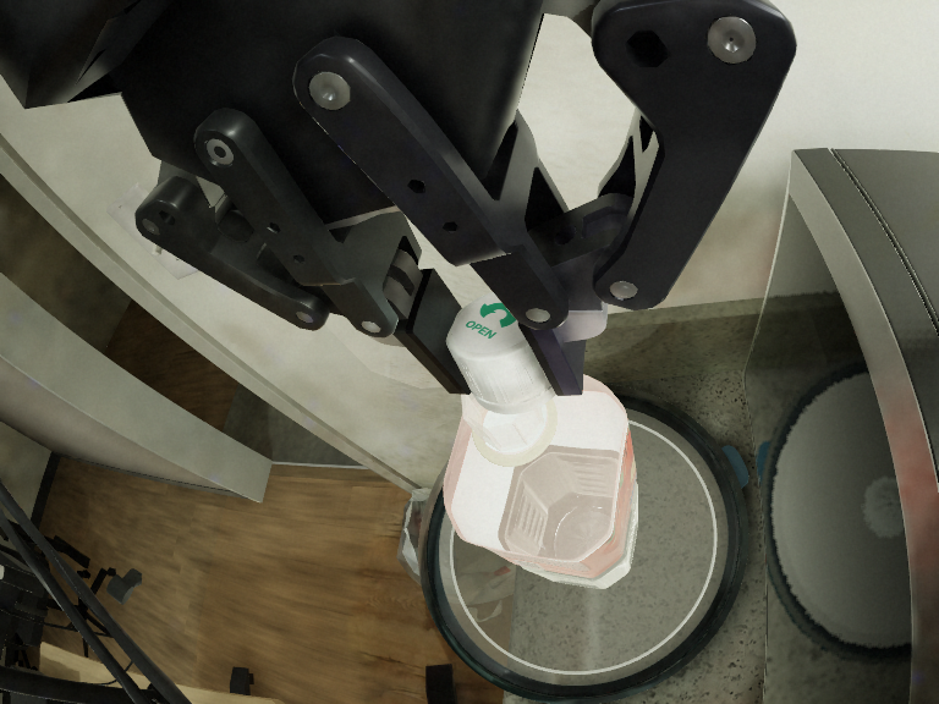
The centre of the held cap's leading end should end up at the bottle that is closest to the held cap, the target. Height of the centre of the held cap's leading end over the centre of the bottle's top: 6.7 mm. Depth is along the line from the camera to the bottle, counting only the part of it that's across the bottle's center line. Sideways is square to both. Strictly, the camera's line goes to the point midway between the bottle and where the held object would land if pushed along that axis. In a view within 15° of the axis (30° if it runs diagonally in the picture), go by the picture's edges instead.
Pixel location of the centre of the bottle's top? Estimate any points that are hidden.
(495, 396)
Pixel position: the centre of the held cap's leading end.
(520, 375)
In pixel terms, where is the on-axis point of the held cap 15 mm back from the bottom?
(506, 340)
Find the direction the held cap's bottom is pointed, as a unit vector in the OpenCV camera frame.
[0.34, 0.70, 0.63]
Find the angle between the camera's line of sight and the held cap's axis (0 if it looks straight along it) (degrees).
45
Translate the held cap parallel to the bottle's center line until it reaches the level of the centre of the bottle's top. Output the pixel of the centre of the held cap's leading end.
(525, 385)
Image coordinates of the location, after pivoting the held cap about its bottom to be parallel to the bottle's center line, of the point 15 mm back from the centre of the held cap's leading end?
(507, 349)
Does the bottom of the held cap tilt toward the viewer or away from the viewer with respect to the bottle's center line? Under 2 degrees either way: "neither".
toward
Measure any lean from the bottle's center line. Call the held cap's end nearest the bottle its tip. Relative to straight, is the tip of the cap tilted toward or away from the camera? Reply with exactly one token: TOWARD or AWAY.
TOWARD
